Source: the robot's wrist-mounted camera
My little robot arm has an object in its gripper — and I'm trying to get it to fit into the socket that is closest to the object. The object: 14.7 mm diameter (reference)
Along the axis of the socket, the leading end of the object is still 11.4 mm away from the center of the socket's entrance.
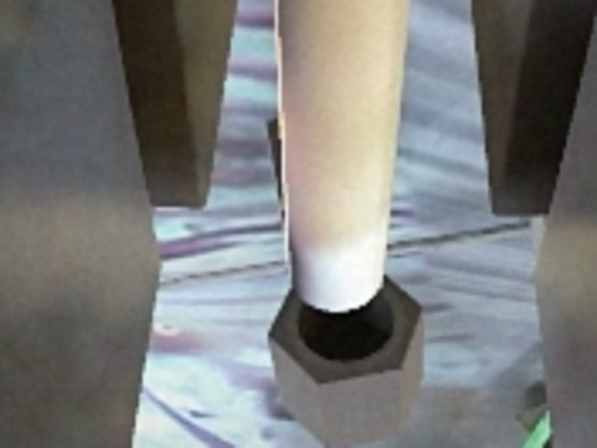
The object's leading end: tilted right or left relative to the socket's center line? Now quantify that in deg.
3.3 degrees left

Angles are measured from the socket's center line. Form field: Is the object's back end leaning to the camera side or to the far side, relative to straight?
The back end leans 6.2° to the camera side.

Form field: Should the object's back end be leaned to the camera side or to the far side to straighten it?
The back end should be leaned 6.2° to the far side.

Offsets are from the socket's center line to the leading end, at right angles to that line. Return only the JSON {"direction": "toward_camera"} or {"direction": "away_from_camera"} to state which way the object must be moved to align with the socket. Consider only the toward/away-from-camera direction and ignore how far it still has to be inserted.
{"direction": "toward_camera"}

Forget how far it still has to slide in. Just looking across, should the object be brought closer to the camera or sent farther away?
closer

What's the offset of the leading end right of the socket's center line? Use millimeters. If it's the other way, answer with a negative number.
-0.8

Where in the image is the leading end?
(335, 272)

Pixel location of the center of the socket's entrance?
(345, 321)

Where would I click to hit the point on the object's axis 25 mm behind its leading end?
(337, 186)

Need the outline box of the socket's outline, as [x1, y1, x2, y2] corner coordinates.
[297, 282, 394, 361]

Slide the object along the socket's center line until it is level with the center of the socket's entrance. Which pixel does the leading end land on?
(339, 310)

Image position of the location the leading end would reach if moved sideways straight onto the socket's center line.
(342, 283)

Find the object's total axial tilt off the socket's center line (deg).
7.0
